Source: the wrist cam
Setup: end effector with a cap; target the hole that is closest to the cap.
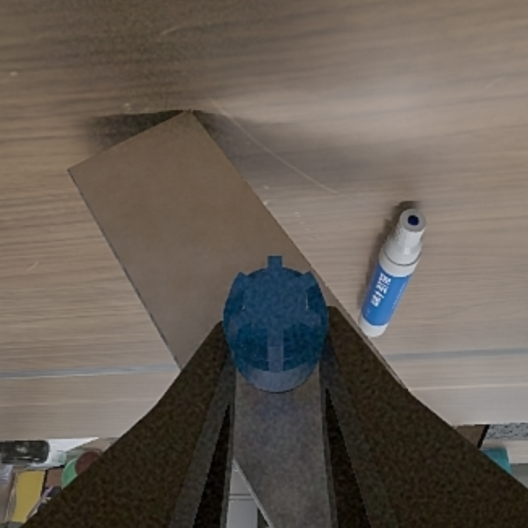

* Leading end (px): [276, 345]
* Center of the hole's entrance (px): [277, 350]
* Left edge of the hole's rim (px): [236, 350]
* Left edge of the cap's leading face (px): [231, 345]
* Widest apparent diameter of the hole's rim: 82 px
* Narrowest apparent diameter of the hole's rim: 80 px
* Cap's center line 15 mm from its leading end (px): [275, 323]
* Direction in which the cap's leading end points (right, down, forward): [-0.01, 0.53, 0.85]
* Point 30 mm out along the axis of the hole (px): [277, 305]
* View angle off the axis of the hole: 17 degrees
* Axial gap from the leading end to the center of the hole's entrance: 24.4 mm
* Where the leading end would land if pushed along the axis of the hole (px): [276, 377]
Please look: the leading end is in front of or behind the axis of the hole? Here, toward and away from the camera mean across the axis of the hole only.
In front
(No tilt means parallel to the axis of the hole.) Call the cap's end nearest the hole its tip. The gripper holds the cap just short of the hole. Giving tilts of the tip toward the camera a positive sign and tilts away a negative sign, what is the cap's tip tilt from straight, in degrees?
-3°
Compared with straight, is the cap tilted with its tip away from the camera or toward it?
It's tilted with its tip away from the camera.
